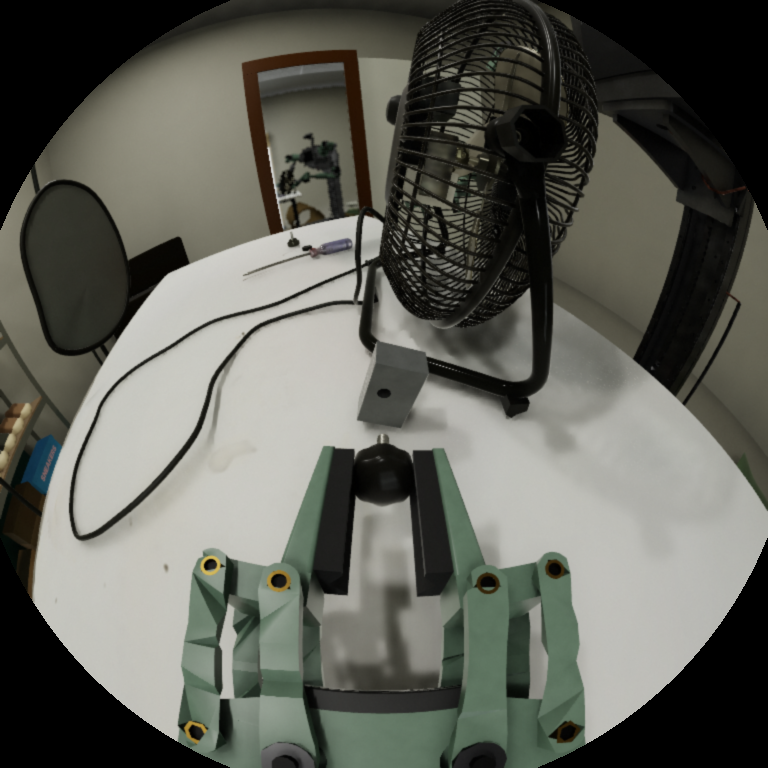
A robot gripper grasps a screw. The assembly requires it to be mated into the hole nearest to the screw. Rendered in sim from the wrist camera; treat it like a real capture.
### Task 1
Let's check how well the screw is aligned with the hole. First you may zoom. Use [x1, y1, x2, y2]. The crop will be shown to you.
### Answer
[320, 380, 460, 520]
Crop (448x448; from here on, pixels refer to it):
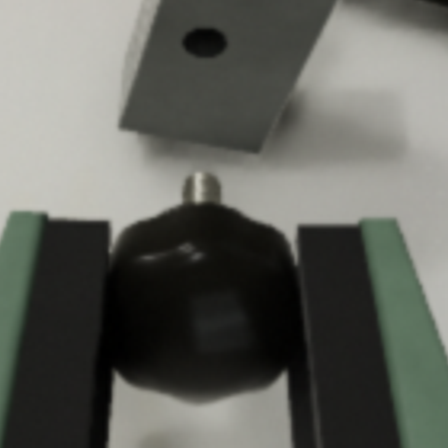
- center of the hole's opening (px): (204, 43)
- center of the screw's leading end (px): (202, 187)
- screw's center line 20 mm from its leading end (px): (201, 270)
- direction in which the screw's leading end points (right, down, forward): [0.00, -0.37, 0.93]
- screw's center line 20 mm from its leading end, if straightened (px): (200, 305)
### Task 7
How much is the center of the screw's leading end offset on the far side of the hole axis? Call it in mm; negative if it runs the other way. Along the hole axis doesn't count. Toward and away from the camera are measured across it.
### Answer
-0.5
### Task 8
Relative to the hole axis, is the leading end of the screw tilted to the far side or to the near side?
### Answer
far side
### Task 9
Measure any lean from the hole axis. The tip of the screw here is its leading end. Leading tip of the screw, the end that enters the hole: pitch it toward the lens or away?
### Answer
Toward the lens
